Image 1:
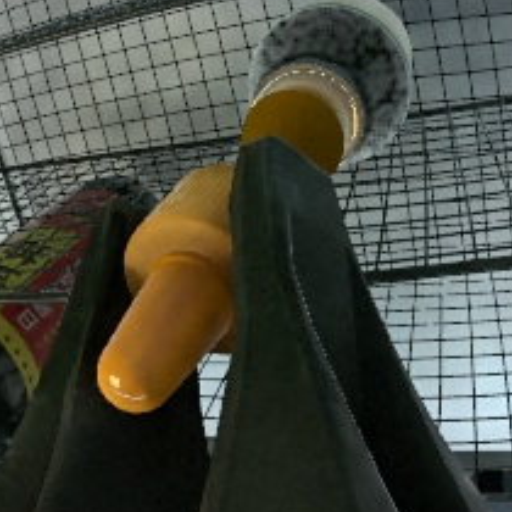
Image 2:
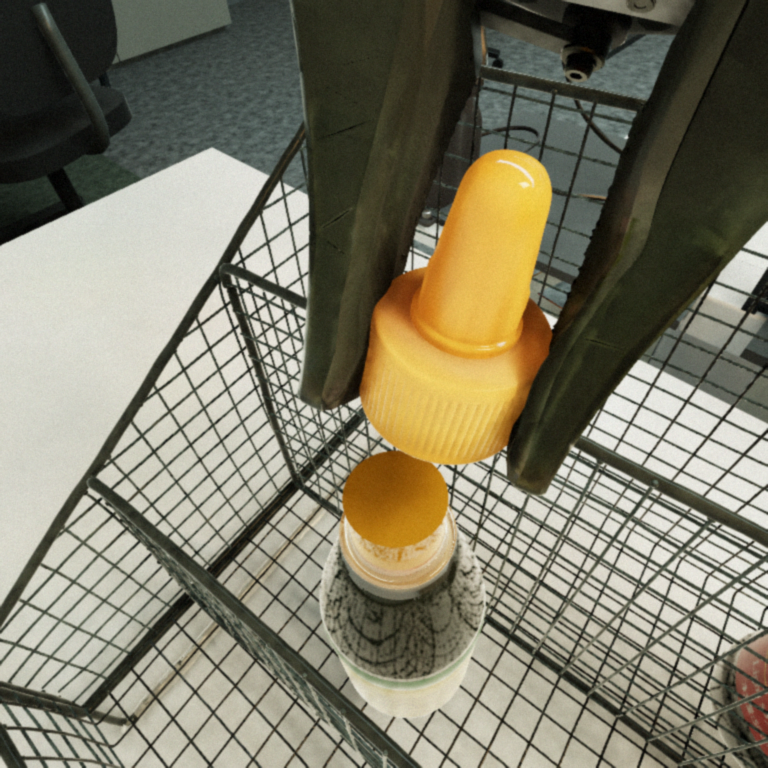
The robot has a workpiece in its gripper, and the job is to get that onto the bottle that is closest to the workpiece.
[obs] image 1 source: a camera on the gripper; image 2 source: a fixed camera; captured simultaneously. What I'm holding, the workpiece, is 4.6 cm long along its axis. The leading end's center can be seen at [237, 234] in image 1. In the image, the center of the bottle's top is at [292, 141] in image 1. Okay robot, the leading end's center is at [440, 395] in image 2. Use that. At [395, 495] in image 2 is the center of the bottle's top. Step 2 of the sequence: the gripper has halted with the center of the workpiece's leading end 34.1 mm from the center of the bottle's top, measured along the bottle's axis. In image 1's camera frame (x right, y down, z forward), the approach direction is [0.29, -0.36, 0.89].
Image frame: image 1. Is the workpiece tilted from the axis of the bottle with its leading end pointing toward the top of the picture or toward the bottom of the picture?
up
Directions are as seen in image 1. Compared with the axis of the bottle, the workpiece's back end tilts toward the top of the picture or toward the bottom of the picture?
down
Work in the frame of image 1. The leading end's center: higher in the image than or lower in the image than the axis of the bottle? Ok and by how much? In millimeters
lower, 9.5 mm
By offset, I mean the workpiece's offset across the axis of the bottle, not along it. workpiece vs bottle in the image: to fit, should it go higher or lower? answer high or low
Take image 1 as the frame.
high
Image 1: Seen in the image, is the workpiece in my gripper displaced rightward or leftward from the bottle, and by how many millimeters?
Leftward, 3.9 mm
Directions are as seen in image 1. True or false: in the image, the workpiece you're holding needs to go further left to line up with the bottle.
False
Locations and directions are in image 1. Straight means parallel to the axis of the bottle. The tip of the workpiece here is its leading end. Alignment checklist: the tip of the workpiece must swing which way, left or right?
left
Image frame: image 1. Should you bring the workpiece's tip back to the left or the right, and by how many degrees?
The left, 5.9°
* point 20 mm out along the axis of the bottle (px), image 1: [274, 168]
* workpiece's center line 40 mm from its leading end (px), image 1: [139, 369]
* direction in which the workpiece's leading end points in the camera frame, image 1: [0.39, -0.46, 0.80]
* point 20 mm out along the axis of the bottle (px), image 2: [391, 450]
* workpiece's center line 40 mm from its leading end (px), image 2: [501, 204]
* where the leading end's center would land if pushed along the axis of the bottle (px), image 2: [435, 483]
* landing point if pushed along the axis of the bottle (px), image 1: [275, 177]
